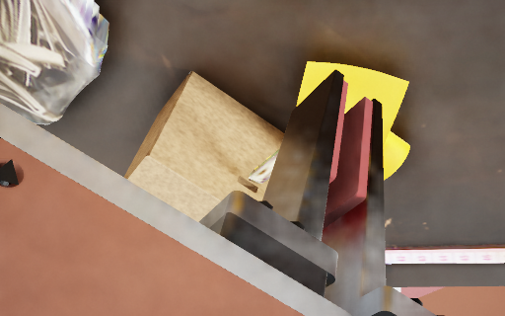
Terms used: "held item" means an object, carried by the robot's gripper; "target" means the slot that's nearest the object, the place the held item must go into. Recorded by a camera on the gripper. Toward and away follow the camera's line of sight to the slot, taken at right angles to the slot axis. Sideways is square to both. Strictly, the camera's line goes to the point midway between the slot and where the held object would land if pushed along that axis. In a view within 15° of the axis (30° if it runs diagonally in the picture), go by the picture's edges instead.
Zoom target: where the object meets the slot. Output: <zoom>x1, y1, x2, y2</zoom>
<zoom>190, 130, 290, 230</zoom>
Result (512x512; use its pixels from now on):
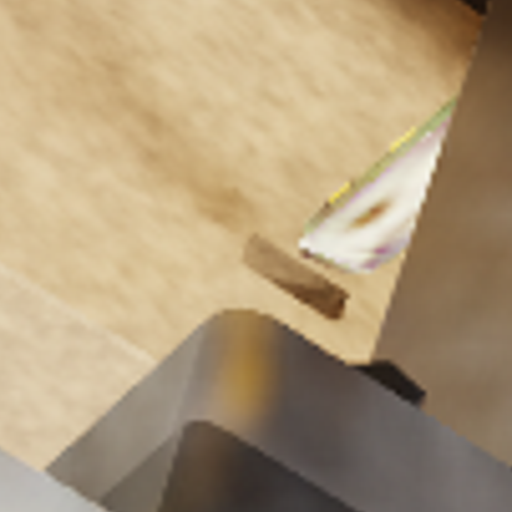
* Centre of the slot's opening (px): [294, 278]
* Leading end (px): [325, 261]
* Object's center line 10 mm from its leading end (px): [400, 199]
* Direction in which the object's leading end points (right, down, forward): [-0.53, 0.46, 0.71]
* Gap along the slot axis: 3.2 mm
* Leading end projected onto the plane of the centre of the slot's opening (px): [301, 282]
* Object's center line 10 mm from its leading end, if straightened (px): [402, 191]
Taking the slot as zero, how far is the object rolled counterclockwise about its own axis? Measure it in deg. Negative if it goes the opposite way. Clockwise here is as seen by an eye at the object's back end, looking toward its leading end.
13
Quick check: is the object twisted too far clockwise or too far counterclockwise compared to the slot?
counterclockwise
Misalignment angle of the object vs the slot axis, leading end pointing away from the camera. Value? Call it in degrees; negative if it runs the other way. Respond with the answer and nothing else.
4
